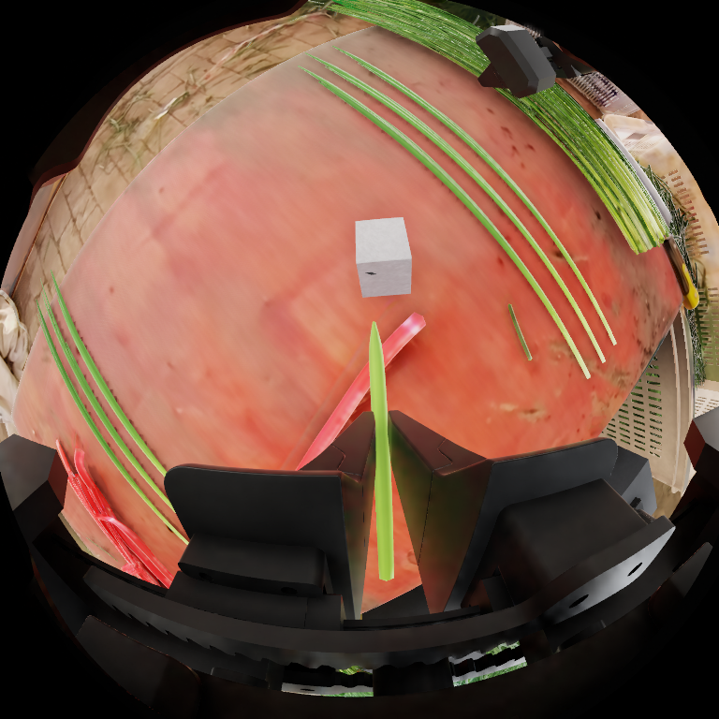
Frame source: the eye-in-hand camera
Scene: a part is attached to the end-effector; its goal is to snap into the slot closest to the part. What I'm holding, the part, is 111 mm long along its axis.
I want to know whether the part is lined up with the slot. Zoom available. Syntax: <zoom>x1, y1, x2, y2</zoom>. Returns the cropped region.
<zoom>320, 260, 480, 420</zoom>
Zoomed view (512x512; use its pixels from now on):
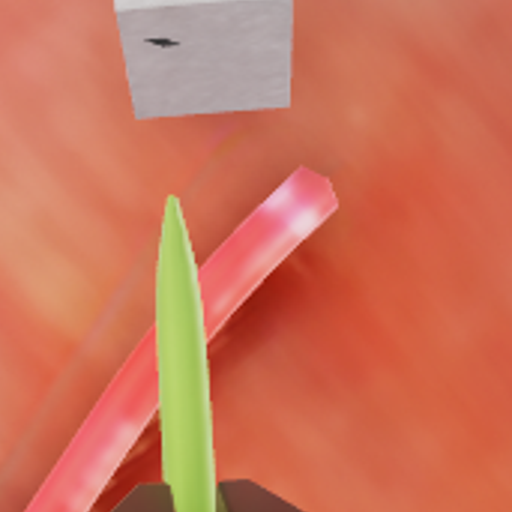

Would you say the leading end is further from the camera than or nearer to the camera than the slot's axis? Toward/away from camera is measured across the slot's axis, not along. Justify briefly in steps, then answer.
Leading end at (172, 195), slot at (163, 42)
Gap along the axis ≈ 33.3 mm
Pushed straight in, it lands at (162, 33)
Its miss has a component of 8.7 px nearer to the camera
Scale that way ≈ 4.07 px/mm
Offset = 8.7 / 4.07 = 2.1 mm
Answer: nearer

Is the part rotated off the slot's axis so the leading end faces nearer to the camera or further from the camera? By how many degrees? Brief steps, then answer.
Leading end at (172, 195)
30 mm back along its center line: (184, 383)
If it were straight, that would be at (182, 384)
The difference has a component of 0.7 px nearer to the camera
At about 2.94 px/mm, that's 0.7 / 2.94 = 0.2 mm
Its back end leans asin(0.2 / 30) = 0° that way
Answer: 0°

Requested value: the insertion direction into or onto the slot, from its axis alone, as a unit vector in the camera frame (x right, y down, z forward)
[-0.02, -0.89, 0.45]
